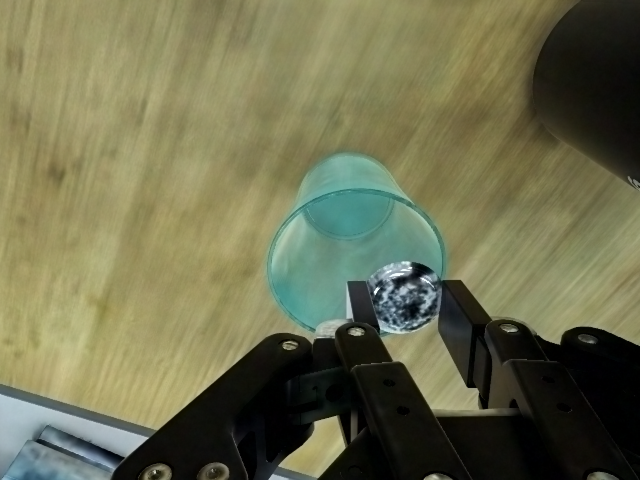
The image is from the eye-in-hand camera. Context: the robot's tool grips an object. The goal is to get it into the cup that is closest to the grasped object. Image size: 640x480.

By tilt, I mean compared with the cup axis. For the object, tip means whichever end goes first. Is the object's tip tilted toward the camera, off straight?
No.
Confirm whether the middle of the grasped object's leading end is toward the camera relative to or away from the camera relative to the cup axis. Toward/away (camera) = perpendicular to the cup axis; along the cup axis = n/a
toward
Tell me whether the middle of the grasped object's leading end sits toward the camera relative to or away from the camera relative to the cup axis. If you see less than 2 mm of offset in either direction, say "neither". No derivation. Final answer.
toward
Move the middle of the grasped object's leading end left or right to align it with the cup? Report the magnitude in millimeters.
left, 16.2 mm
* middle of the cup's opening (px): (356, 272)
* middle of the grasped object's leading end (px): (402, 298)
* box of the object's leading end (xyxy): [360, 261, 444, 333]
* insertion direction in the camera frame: [0.00, -0.48, 0.88]
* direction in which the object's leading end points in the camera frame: [0.00, -0.42, 0.91]
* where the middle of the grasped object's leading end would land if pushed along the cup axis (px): (391, 257)
